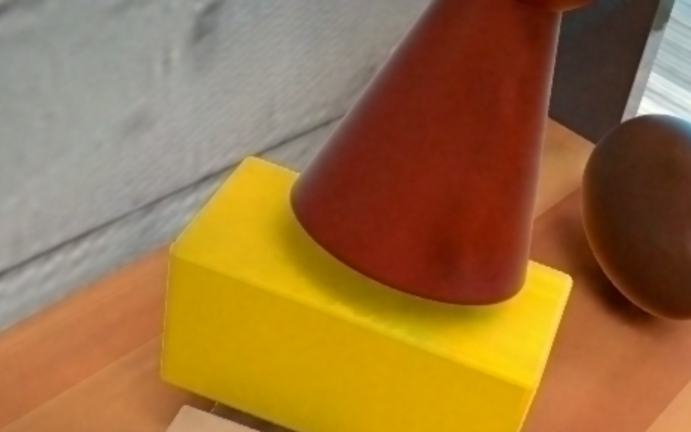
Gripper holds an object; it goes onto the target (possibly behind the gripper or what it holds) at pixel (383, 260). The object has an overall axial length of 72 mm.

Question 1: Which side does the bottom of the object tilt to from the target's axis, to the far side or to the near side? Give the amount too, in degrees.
12.9 deg to the near side
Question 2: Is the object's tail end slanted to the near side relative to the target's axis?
no
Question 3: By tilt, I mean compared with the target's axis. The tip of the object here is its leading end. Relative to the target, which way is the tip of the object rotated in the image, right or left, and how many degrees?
Left, 6.8 degrees
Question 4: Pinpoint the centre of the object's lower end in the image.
[408, 238]
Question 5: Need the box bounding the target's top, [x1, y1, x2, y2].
[165, 150, 576, 386]
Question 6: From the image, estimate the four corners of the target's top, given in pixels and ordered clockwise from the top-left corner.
[247, 150], [576, 273], [539, 386], [165, 245]
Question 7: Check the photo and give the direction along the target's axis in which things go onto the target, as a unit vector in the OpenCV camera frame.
[-0.25, 0.71, 0.66]
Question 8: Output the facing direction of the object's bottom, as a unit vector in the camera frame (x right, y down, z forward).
[-0.38, 0.80, 0.46]
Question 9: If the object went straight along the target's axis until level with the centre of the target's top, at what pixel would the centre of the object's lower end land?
[401, 265]
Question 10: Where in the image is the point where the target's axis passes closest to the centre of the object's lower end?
[390, 233]
